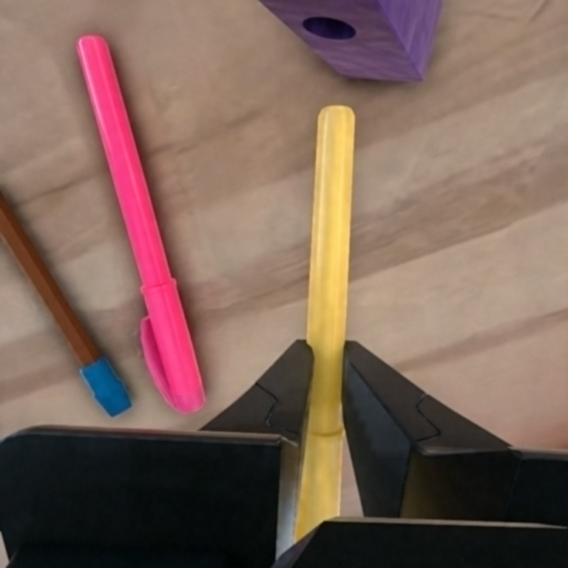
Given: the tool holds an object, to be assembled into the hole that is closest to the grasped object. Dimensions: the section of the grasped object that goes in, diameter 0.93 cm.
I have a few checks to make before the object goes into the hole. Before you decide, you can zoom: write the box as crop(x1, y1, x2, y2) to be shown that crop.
crop(210, 0, 500, 290)
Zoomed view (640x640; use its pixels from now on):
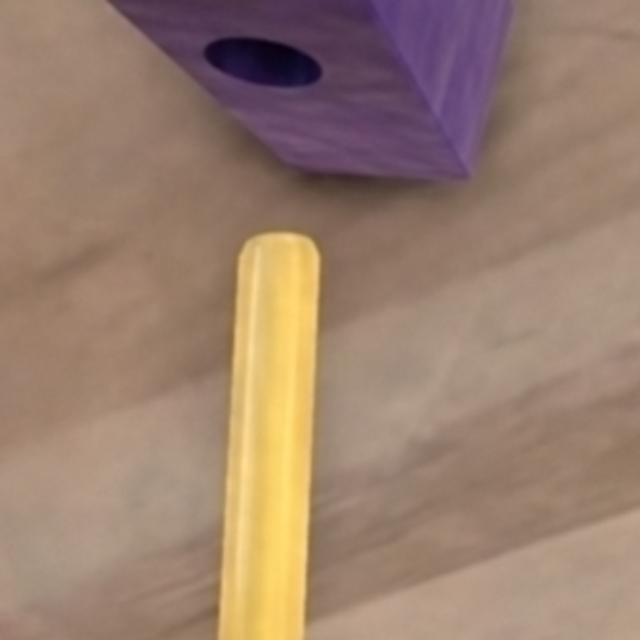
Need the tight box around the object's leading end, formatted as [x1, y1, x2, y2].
[240, 230, 319, 257]
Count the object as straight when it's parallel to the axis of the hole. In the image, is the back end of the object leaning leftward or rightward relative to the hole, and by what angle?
Rightward, 9°
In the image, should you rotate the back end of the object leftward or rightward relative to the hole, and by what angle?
Leftward, 9°
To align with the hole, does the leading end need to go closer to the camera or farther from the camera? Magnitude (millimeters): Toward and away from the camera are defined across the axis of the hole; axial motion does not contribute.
Farther, 4.2 mm
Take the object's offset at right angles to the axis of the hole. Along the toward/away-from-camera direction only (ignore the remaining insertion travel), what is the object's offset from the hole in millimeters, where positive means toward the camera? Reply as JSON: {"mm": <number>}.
{"mm": 4.2}
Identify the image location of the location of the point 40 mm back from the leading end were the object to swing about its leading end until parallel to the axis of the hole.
[211, 581]
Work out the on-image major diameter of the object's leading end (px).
80 px
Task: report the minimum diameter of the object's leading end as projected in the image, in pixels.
27 px
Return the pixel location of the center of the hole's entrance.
[262, 63]
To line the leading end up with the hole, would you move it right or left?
Left
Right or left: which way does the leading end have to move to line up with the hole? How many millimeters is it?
Left, 5.9 mm
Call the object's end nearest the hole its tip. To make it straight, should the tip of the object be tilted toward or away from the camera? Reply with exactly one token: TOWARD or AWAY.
TOWARD
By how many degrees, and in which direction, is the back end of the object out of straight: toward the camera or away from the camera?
9°, toward the camera
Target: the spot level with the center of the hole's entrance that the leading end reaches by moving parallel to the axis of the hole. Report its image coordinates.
[317, 59]
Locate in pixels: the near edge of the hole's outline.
[265, 39]
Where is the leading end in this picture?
[279, 244]
